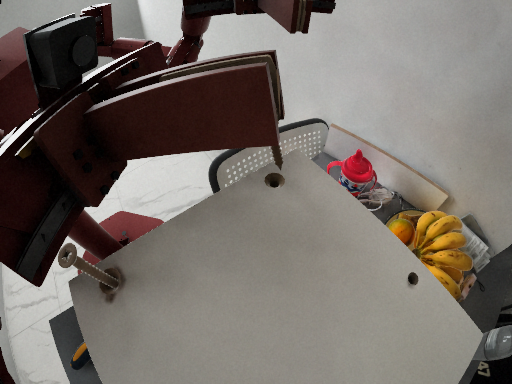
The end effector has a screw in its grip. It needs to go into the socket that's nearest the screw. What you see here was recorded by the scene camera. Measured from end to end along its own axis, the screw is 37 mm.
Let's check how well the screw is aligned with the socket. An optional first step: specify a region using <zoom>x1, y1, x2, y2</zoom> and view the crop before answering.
<zoom>240, 120, 340, 220</zoom>
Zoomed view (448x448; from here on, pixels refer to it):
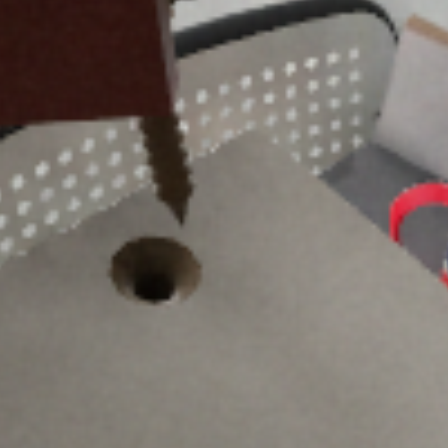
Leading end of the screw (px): (183,228)
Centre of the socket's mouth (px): (155,270)
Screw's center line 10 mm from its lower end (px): (163,140)
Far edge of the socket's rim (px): (158,241)
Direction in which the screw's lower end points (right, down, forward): [0.24, 0.62, 0.75]
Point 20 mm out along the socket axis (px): (168,84)
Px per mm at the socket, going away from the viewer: 9.2
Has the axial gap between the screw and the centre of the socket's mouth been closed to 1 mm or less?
Yes
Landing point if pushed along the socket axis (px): (182,233)
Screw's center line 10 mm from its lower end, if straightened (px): (191,142)
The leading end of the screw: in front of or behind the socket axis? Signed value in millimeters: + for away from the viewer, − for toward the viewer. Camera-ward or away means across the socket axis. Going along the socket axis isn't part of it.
4.4
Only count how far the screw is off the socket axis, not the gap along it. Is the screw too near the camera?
No
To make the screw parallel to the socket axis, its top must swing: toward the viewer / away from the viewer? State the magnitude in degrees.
Toward, 1°
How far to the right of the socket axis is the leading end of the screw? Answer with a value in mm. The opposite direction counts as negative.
2.0
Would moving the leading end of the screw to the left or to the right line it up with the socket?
Left
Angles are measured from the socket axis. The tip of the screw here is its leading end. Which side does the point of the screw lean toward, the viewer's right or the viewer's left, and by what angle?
The viewer's right, 13°
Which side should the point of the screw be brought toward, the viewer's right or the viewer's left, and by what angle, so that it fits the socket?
The viewer's left, 13°
